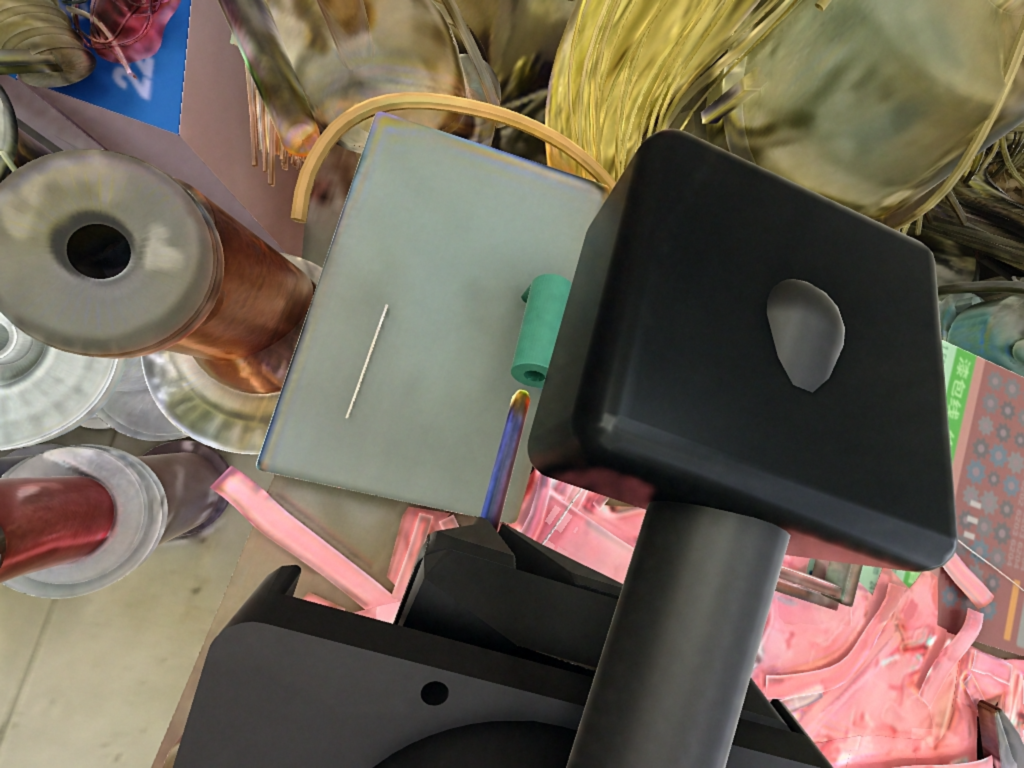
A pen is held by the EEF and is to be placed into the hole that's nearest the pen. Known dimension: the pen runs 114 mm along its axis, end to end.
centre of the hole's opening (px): (534,376)
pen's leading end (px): (522,392)
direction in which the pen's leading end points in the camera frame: [0.24, -0.89, 0.38]
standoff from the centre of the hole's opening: 7.5 mm
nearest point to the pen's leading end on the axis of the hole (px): (531,390)
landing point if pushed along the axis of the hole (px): (525,378)
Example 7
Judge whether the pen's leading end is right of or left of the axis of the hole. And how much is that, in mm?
left, 3.7 mm
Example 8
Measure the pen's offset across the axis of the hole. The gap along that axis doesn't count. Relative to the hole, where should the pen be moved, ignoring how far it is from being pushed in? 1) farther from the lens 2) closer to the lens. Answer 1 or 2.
2
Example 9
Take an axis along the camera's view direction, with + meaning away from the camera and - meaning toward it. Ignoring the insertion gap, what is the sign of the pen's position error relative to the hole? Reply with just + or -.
+
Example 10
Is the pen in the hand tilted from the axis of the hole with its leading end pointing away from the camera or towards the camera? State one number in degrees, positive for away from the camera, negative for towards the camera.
-4
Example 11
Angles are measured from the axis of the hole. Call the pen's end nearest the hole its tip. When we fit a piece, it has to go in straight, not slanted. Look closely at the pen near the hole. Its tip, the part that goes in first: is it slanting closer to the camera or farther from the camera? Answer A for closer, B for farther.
A
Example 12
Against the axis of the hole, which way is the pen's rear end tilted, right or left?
left
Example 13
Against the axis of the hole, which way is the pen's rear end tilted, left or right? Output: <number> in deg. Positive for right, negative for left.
-2
